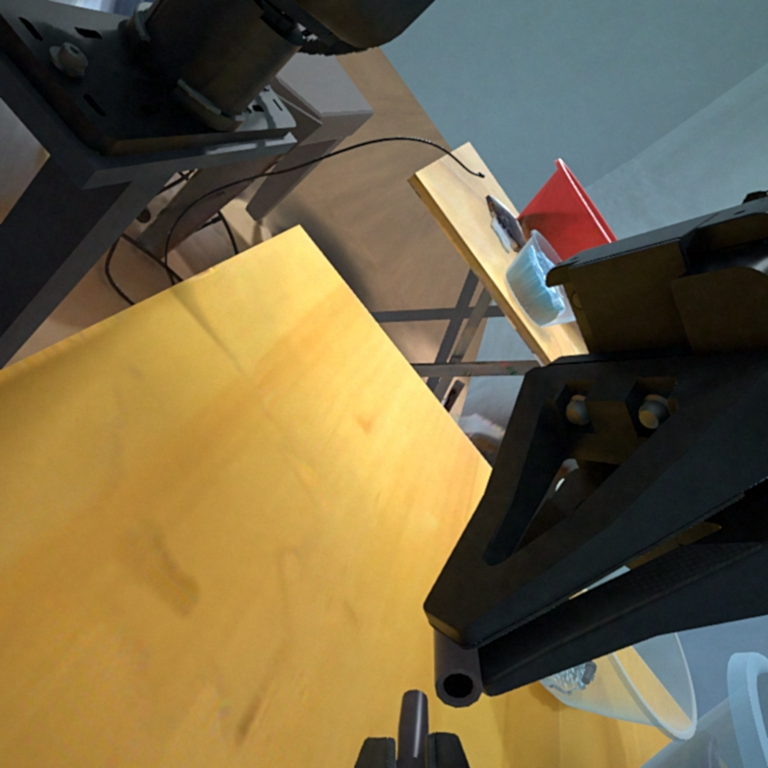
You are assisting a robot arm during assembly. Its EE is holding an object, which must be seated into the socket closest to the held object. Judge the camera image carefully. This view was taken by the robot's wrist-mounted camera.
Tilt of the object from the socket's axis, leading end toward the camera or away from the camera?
toward
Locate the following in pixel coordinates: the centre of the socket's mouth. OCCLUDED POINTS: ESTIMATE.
[458, 688]
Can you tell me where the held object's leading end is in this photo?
[414, 698]
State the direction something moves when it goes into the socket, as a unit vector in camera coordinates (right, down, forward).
[0.09, -0.24, 0.97]
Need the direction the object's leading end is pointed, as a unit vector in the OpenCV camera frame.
[0.09, -0.38, 0.92]
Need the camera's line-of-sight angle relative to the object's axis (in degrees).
51 degrees
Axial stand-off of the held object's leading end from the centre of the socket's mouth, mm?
3 mm
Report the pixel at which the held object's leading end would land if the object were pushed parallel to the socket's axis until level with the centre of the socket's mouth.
[415, 685]
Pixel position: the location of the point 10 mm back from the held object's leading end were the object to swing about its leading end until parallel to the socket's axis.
[412, 747]
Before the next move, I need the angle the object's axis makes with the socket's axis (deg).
9 degrees
